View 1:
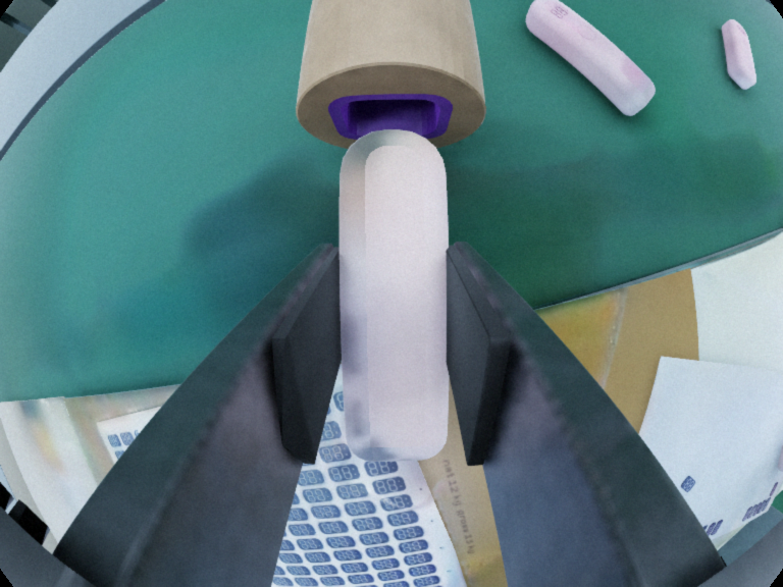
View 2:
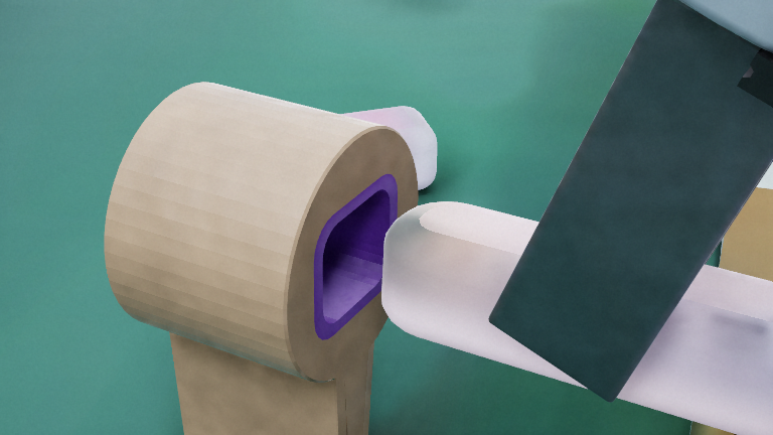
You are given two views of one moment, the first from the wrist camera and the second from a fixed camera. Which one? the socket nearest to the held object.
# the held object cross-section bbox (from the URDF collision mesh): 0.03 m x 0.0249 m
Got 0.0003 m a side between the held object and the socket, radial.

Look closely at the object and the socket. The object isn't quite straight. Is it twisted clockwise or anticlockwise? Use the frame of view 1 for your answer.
clockwise
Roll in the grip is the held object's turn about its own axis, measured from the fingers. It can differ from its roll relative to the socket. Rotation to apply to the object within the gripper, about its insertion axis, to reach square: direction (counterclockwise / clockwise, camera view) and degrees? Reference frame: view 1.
counterclockwise, 4°
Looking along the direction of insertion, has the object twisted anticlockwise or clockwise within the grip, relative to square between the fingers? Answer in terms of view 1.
clockwise
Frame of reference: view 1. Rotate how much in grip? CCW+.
+4°
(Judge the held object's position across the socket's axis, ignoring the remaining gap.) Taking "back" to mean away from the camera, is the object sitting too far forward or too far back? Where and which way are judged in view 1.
too far forward
